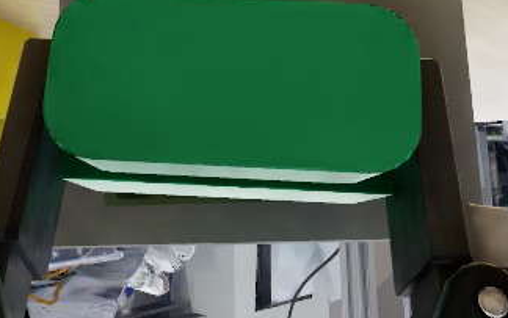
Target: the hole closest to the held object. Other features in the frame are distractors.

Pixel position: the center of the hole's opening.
(232, 135)
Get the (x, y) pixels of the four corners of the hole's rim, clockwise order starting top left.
(117, 81), (348, 71), (356, 192), (116, 199)
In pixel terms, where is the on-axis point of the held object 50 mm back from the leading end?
(234, 88)
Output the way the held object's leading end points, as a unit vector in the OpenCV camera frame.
[-0.04, 0.29, 0.96]
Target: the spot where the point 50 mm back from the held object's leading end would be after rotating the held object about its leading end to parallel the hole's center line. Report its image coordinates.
(195, 115)
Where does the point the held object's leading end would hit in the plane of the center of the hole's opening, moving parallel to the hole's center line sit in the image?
(235, 135)
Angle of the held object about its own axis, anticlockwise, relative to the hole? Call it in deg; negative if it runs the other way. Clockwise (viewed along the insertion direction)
-4
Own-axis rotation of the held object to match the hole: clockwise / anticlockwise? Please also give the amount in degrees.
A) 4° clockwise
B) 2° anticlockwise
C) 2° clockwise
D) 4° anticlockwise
D
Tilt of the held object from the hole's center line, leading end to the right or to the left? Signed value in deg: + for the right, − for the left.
-8
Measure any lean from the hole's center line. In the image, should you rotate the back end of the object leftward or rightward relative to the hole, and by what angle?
Leftward, 8°
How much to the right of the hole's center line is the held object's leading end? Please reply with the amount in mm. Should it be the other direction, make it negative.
1
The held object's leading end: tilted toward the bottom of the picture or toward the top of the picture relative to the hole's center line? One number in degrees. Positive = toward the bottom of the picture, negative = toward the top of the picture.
5
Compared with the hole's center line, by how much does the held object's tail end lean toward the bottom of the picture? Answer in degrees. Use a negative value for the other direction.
-5
